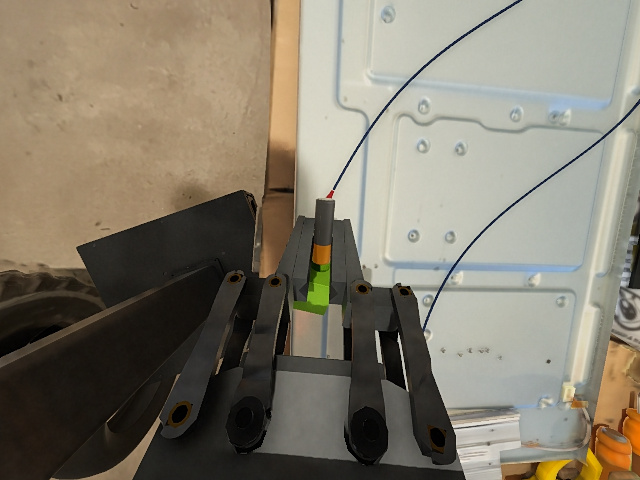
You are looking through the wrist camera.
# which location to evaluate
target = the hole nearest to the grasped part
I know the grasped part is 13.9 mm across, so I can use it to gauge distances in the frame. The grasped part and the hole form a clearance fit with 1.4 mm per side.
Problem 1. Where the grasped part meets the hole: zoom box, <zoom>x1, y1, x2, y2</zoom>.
<zoom>270, 200, 380, 310</zoom>
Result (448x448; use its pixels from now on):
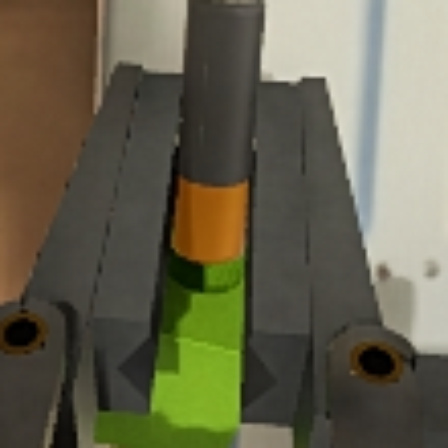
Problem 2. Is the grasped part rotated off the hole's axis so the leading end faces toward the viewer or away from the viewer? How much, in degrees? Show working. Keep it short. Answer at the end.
If it were straight, the grasped part would be seen about 49° from end-on
It's seen about 63° from end-on
Its tail end leans 63 - 49 = 14° away from the viewer, so its leading end points toward the viewer
Answer: toward, 14°
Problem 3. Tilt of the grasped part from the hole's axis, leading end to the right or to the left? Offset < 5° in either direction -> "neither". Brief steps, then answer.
Leading end at (207, 254)
30 mm back along its center line: (218, 108)
If it were straight, that would be at (251, 132)
The difference has a component of 40.1 px to the left
At about 5.61 px/mm, that's 40.1 / 5.61 = 7.1 mm
Its tail end leans asin(7.1 / 30) = 14° that way, so its leading end points to the right
Answer: right
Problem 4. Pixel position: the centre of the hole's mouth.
(202, 262)
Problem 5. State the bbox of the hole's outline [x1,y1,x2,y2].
[161, 233, 243, 294]
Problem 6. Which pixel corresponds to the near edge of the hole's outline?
(192, 291)
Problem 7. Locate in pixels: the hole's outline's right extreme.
(243, 277)
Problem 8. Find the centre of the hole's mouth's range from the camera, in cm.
16.4 cm
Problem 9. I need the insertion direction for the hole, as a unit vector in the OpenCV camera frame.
[-0.25, 0.77, 0.58]
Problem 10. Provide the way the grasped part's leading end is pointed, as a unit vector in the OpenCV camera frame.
[-0.06, 0.93, 0.36]
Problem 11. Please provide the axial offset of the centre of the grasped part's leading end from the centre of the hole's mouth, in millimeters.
2.7 mm
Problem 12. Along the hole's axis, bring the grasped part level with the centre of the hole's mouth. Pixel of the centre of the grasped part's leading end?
(204, 264)
